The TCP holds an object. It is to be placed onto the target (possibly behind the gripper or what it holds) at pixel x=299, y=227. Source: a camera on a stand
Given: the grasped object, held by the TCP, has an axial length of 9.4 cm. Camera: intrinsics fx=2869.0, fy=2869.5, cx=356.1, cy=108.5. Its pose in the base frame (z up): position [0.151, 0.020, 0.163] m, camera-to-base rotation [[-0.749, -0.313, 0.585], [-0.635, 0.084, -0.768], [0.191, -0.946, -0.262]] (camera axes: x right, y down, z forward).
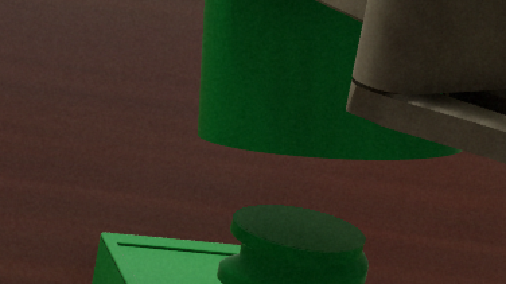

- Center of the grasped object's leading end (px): (330,140)
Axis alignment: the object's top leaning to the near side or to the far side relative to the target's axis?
Far side
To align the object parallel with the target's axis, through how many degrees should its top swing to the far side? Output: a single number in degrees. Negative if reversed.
-8
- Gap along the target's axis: 15.5 mm
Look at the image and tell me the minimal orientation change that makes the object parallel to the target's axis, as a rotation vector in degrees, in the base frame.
[-2, -11, 0]
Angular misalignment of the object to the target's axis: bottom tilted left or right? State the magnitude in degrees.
Right, 8 deg
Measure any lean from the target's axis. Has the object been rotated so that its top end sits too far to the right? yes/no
no
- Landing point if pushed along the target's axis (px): (312,232)
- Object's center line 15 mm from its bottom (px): (335,45)
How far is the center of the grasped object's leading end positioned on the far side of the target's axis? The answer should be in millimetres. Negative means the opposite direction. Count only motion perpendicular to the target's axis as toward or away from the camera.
-1.3
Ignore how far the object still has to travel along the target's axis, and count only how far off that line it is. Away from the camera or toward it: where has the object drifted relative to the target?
Toward it
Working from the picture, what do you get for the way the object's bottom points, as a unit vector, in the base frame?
[-0.20, 0.03, -0.98]
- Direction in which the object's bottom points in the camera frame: [-0.06, 0.99, 0.12]
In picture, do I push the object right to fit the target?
No
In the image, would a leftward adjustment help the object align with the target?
Yes
